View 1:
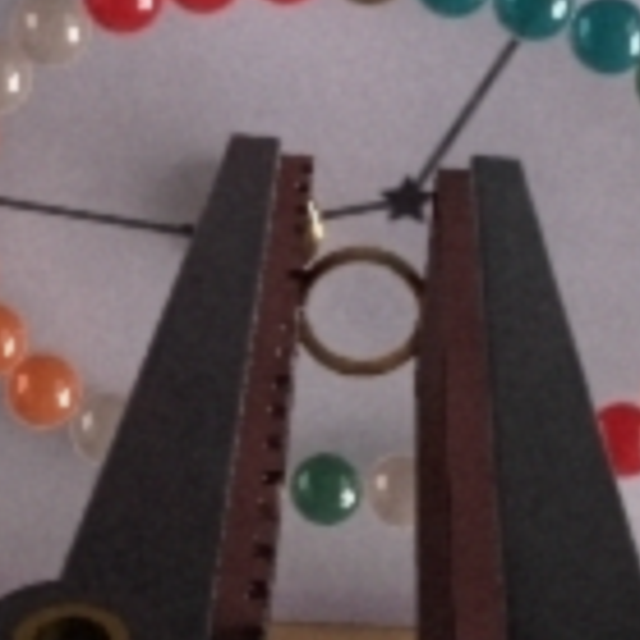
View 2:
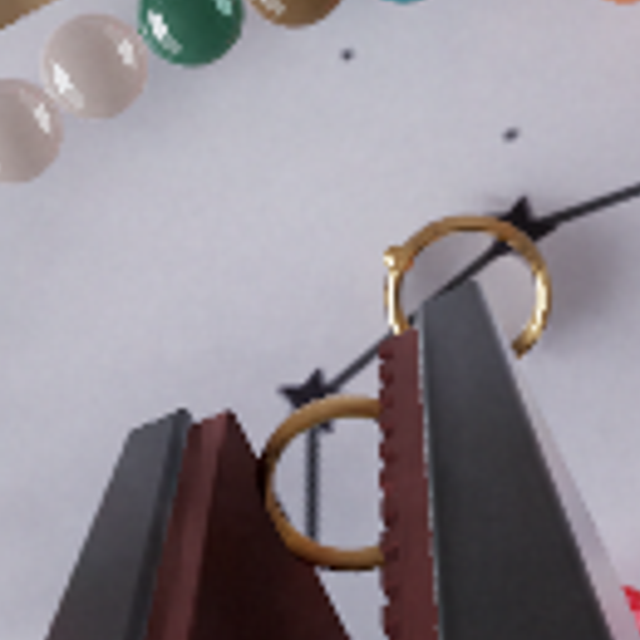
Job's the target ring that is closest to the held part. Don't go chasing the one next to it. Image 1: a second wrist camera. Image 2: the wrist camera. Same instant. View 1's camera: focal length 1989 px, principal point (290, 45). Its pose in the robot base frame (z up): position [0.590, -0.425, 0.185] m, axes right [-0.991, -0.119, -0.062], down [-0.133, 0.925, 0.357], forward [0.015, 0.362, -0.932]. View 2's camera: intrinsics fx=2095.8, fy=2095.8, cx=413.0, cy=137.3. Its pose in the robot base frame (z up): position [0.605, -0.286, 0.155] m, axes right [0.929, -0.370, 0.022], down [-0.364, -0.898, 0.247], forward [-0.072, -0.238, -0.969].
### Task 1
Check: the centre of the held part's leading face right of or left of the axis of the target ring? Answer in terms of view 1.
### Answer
Right

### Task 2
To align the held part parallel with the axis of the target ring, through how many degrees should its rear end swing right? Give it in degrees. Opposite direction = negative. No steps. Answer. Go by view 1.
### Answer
-0.2

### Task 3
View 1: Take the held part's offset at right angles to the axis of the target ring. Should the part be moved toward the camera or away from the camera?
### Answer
away from the camera
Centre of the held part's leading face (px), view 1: (358, 307)
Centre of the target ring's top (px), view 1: (260, 235)
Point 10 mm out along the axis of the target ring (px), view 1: (252, 282)
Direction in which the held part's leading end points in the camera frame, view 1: [0.05, -0.30, 0.95]
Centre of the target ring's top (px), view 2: (464, 297)
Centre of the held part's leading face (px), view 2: (353, 472)
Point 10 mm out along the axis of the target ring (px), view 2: (470, 343)
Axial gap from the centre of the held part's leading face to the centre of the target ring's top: 0.0174 m
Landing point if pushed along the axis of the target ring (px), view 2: (354, 379)
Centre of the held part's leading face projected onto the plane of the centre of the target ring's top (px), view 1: (363, 223)
